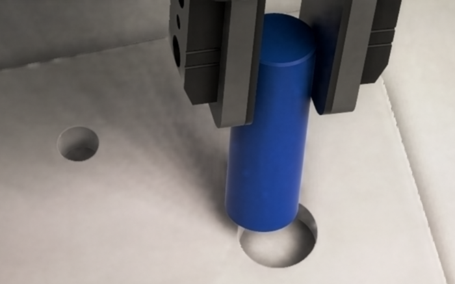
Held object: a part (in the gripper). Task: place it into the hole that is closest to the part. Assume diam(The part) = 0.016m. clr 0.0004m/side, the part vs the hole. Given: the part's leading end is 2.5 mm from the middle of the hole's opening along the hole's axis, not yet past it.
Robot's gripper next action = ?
Swing the part's top 4.1° left and 15.4° to the near side, pivoting on its lower end. Shift the part 4 mm right and 5 mm to the near side. Then push it straight in.
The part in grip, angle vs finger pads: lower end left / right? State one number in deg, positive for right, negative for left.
0.6
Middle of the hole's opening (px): [277, 232]
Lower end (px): [261, 206]
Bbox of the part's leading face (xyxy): [224, 180, 297, 233]
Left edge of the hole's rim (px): [237, 232]
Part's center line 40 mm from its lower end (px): [274, 71]
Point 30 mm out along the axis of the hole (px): [277, 164]
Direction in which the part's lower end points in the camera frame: [-0.10, 0.67, 0.73]
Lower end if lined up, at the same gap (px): [277, 226]
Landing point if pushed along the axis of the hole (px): [261, 212]
